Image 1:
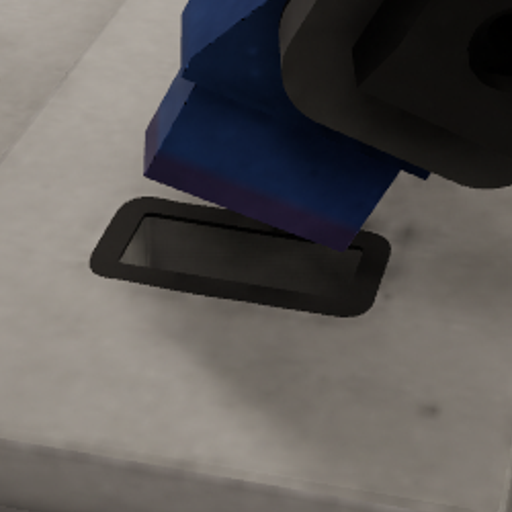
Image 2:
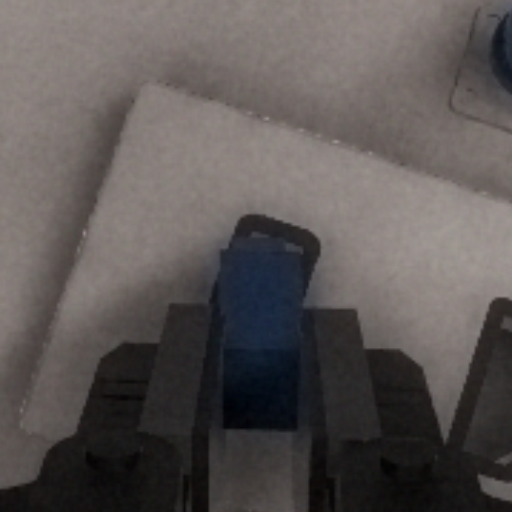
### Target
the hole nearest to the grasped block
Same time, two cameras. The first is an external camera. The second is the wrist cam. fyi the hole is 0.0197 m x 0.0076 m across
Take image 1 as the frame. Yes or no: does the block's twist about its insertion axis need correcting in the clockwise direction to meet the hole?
Yes
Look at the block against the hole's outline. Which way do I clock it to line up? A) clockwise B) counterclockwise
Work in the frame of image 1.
A
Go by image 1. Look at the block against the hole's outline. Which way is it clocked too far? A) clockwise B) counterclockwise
B
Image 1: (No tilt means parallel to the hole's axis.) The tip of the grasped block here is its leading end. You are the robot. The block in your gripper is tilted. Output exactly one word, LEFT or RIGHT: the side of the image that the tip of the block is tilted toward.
LEFT
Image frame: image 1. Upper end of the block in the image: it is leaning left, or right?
right
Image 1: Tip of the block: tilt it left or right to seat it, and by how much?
Right by 27.2°
